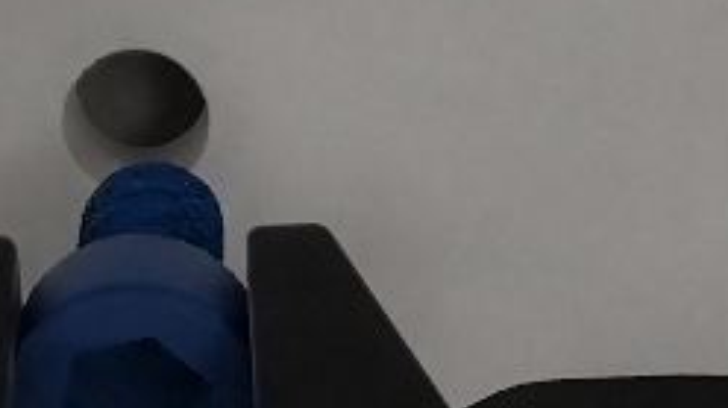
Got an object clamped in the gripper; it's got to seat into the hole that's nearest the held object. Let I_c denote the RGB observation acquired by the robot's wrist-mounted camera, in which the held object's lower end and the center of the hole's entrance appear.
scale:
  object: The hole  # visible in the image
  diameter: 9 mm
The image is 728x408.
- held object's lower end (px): (153, 226)
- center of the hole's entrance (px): (136, 121)
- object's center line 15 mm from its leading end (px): (143, 313)
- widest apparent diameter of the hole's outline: 144 px
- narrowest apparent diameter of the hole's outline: 139 px
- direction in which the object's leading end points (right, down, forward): [0.00, -0.24, 0.97]
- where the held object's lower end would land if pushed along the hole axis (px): (161, 162)
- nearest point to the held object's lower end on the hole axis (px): (125, 182)
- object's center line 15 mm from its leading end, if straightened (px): (145, 289)
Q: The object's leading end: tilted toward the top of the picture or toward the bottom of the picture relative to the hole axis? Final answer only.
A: up
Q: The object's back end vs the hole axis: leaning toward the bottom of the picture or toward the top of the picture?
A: down
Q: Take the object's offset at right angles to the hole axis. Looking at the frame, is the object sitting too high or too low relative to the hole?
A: Too low
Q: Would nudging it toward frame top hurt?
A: No
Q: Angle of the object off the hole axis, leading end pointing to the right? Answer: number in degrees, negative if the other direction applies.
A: 0
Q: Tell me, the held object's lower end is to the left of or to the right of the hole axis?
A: right
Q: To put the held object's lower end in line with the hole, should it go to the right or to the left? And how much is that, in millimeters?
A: 1.6 mm left
